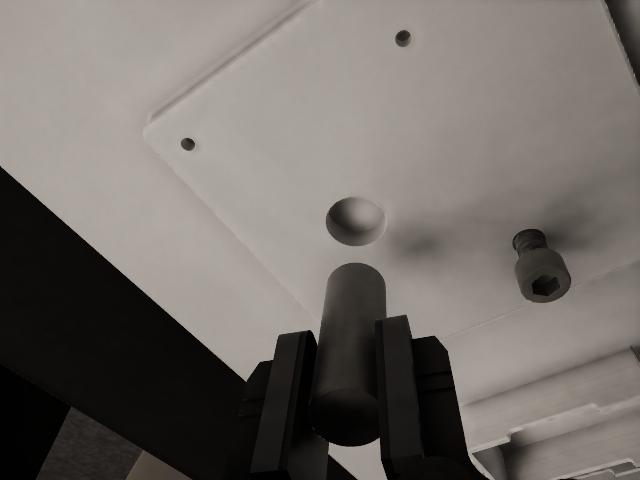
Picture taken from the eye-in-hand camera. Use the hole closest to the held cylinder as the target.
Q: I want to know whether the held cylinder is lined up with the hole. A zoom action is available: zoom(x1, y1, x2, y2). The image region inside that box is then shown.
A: zoom(210, 90, 570, 450)
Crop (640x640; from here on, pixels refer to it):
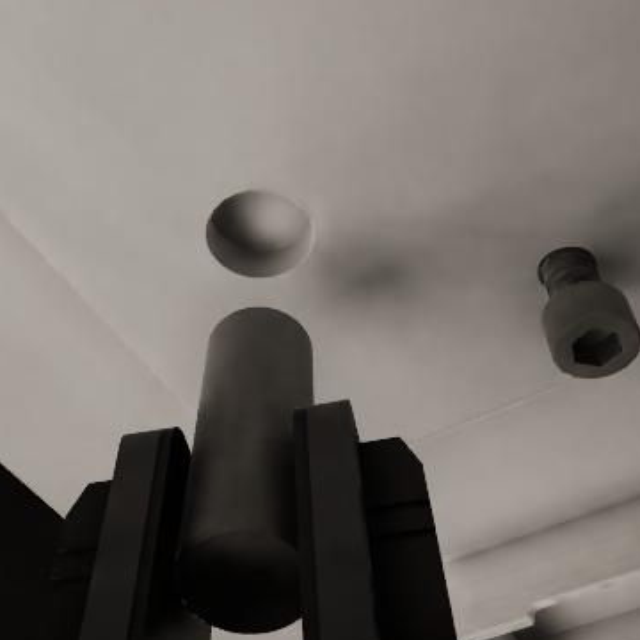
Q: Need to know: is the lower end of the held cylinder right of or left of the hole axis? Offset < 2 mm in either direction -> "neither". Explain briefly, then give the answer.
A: Leading end at (259, 351), hole at (260, 235)
Gap along the axis ≈ 17.5 mm
Pushed straight in, it lands at (261, 280)
Its miss has a component of 2.4 px right
Scale that way ≈ 6.14 px/mm
Offset = 2.4 / 6.14 = 0.4 mm
So: neither
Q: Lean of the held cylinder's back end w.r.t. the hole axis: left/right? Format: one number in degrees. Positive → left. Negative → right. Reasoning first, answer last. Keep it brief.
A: Leading end at (259, 351)
30 mm back along its center line: (252, 474)
If it were straight, that would be at (256, 507)
The difference has a component of 4.4 px left
At about 7.86 px/mm, that's 4.4 / 7.86 = 0.6 mm
Its back end leans asin(0.6 / 30) = 1° that way, so its leading end points right
So: 1
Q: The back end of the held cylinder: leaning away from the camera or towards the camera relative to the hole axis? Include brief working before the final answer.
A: If it were straight, the held cylinder would be seen about 42° from end-on
It's seen about 31° from end-on
Its back end leans 42 - 31 = 11° towards the camera, so its leading end points away from the camera
So: Towards
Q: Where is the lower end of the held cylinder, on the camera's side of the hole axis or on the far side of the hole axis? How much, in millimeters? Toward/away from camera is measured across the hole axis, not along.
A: Far side, 9.1 mm
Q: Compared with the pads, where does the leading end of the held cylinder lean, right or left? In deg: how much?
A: 0 deg
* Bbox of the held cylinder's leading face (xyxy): [207, 305, 312, 395]
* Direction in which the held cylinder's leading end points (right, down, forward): [0.09, -0.44, 0.89]
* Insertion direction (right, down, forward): [0.07, -0.60, 0.79]
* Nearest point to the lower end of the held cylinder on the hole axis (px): (258, 304)
